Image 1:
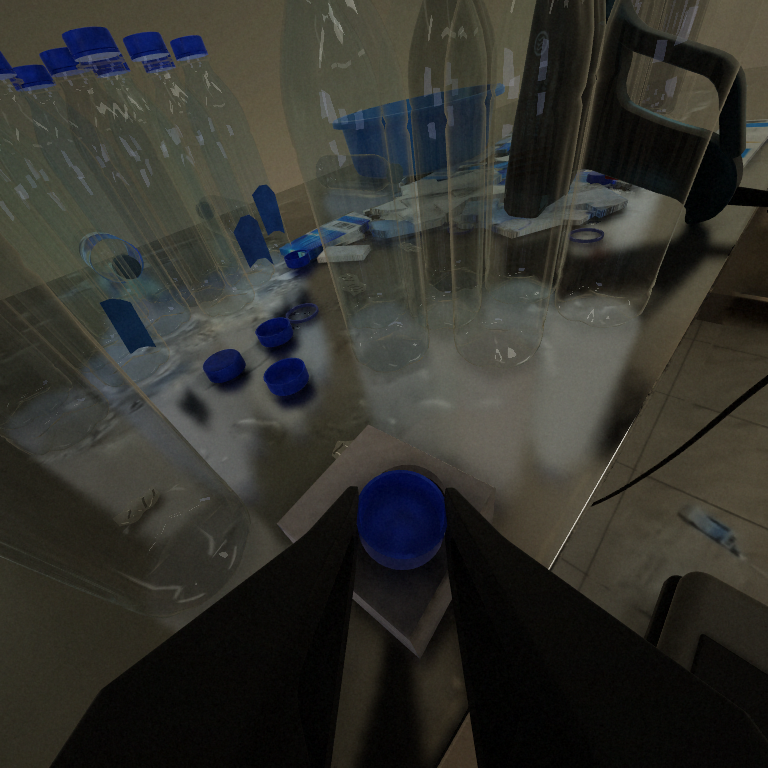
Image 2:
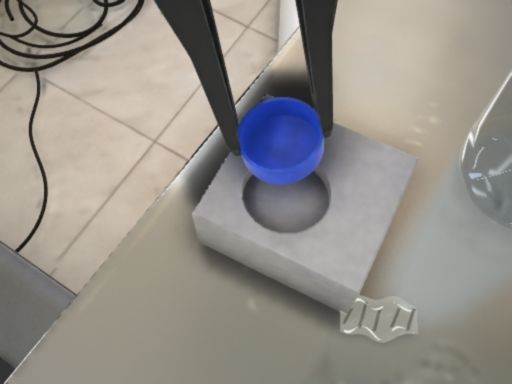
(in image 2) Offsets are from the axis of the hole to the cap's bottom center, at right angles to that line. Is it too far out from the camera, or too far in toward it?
Too far out from the camera, 12.9 mm.
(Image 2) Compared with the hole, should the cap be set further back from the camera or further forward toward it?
Further forward
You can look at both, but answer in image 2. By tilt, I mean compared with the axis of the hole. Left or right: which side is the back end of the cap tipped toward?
Left
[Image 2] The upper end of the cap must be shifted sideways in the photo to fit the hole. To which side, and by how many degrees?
Right, 9°
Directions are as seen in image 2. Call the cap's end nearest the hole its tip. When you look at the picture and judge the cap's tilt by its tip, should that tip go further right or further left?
The tip should go further left.
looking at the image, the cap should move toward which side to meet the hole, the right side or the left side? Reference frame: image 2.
the right side
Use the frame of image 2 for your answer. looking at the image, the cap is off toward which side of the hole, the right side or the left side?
the left side
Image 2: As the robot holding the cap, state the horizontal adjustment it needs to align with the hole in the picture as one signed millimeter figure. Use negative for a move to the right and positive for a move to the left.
-2.7 mm
